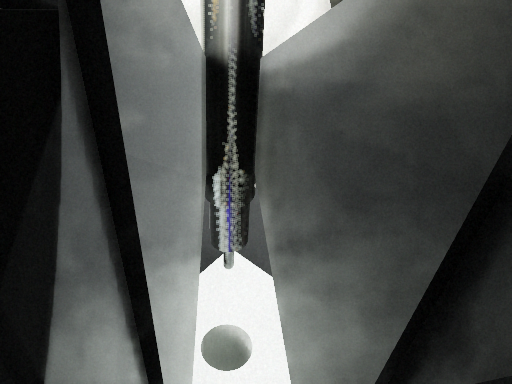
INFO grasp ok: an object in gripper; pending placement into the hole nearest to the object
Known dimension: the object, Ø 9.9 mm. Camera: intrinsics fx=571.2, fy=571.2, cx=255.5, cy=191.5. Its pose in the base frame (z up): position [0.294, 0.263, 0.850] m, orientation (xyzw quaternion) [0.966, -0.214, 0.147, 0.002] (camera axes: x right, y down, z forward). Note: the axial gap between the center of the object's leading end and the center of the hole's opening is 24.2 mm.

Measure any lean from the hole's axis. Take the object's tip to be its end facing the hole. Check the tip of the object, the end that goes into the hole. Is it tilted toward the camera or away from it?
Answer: Toward the camera

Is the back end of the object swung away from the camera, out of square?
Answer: Yes

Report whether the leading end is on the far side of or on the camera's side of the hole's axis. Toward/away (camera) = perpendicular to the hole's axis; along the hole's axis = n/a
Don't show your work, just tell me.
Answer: far side

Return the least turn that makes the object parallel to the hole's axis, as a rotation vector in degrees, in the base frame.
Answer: [3, -1, 1]

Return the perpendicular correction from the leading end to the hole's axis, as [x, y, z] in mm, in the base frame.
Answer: [-2.5, -3.3, 3.4]

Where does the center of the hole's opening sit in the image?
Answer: [226, 346]

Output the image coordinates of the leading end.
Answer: [228, 267]

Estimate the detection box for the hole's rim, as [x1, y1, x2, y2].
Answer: [200, 324, 252, 371]

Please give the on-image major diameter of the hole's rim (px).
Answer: 52 px

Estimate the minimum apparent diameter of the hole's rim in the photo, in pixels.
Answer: 46 px

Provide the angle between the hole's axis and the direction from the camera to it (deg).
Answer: 30 deg

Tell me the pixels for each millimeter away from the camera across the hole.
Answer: 3.8

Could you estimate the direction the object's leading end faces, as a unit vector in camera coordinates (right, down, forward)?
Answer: [-0.05, 0.75, 0.66]

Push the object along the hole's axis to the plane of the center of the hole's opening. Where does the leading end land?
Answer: [226, 327]

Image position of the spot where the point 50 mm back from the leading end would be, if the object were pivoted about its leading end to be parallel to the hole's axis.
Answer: [234, 70]

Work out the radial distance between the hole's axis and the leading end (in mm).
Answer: 5.3 mm
